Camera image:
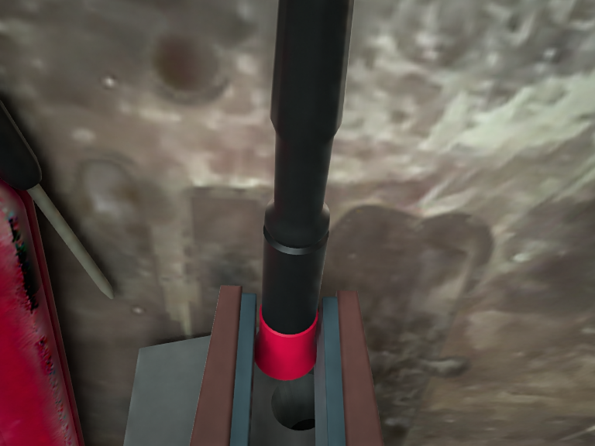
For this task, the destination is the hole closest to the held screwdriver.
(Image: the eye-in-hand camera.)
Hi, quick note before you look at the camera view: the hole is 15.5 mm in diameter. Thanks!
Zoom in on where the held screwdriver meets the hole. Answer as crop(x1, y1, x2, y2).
crop(150, 86, 510, 446)
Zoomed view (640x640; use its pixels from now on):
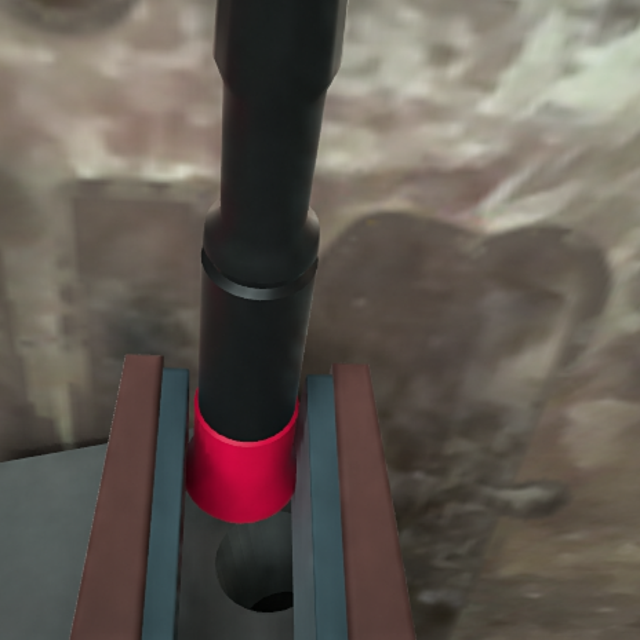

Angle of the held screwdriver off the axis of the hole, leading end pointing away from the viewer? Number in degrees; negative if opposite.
+8

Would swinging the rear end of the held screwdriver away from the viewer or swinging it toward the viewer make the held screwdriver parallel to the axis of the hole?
Away

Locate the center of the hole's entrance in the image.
(270, 559)

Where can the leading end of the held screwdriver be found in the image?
(240, 473)

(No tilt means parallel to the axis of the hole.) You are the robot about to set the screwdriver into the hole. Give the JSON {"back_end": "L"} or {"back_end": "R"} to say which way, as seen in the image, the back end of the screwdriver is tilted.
{"back_end": "R"}

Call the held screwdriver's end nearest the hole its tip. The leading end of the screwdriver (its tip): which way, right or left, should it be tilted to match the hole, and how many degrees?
Right, 9°

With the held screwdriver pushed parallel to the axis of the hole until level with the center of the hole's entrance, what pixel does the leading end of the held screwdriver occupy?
(259, 560)

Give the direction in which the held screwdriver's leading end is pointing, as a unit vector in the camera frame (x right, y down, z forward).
[-0.06, 0.71, 0.70]

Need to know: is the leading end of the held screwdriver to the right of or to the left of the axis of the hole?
Left

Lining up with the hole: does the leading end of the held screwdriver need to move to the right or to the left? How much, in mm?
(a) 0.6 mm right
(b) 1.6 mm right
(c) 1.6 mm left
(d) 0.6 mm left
b

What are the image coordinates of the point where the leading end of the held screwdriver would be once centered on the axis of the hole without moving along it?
(252, 472)

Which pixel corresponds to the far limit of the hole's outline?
(260, 512)

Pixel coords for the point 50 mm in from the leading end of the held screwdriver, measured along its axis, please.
(267, 164)
